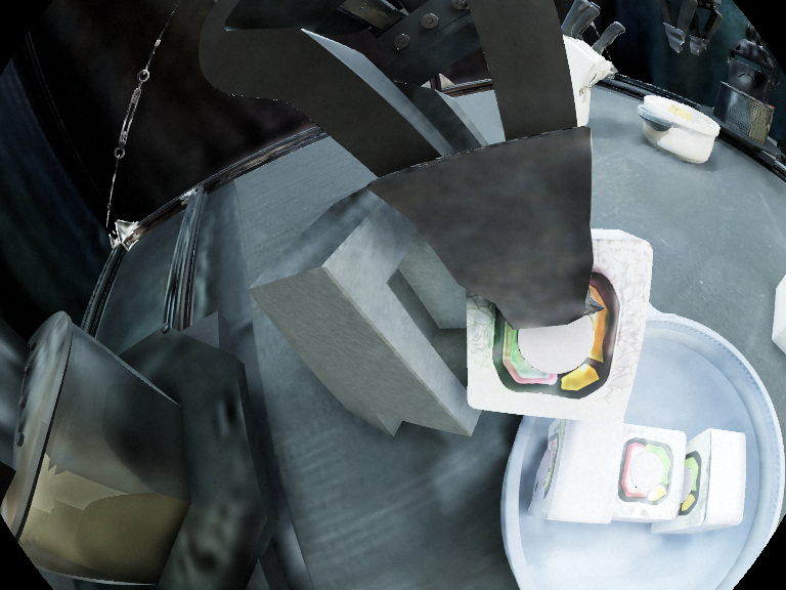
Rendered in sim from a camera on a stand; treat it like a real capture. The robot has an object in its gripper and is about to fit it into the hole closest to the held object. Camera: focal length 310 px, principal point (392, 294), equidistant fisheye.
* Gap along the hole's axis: 6.4 mm
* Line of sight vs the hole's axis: 56°
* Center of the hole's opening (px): (454, 310)
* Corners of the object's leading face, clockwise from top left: (462, 239), (484, 229), (487, 364), (467, 407)
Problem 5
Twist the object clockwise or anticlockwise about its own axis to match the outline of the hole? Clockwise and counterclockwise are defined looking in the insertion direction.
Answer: Anticlockwise
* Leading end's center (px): (478, 314)
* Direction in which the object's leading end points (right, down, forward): [-0.88, -0.03, 0.48]
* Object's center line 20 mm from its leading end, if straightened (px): (558, 310)
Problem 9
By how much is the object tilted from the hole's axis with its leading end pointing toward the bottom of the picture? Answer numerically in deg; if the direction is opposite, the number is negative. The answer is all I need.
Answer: -6
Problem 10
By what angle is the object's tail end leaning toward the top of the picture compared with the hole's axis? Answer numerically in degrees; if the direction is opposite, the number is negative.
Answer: -6
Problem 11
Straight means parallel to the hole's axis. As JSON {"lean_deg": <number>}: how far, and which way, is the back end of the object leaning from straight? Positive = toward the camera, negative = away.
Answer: {"lean_deg": -17}
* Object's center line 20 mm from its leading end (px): (561, 319)
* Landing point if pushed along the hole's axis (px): (456, 316)
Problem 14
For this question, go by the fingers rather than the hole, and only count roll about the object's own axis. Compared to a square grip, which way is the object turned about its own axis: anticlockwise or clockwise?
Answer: Clockwise
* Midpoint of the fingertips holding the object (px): (565, 300)
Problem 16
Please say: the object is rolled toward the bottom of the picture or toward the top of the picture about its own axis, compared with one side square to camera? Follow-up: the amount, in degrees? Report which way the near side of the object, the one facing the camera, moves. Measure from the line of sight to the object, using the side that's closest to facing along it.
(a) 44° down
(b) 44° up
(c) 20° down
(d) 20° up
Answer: c
